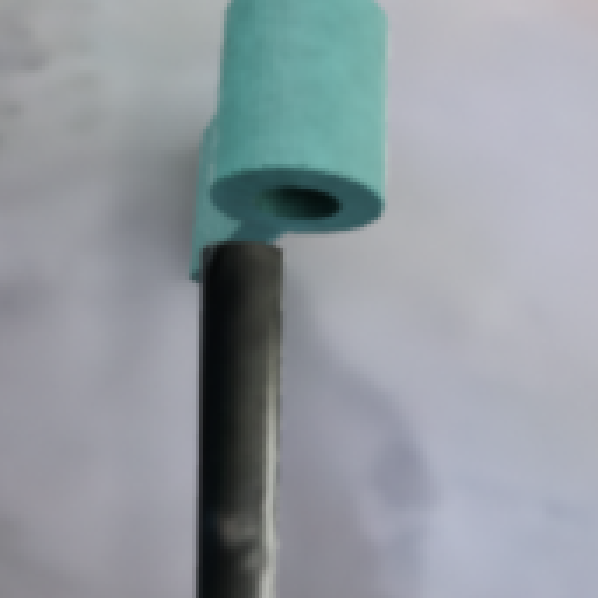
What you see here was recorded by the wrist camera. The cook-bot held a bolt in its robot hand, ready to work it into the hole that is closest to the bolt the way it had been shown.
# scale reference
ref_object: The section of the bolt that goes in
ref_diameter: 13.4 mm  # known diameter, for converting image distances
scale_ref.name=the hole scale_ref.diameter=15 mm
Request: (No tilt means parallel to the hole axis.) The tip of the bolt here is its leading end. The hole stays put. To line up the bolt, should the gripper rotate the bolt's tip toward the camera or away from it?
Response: Rotate the tip 10° away from the camera.

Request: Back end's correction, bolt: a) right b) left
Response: b

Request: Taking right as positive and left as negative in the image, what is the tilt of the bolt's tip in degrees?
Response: -3°

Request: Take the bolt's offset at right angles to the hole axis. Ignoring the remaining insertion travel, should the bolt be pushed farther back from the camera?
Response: Yes.

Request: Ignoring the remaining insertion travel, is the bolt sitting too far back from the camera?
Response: No.

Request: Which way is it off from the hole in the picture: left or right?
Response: Left

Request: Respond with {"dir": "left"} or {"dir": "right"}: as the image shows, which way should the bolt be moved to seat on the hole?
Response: {"dir": "right"}
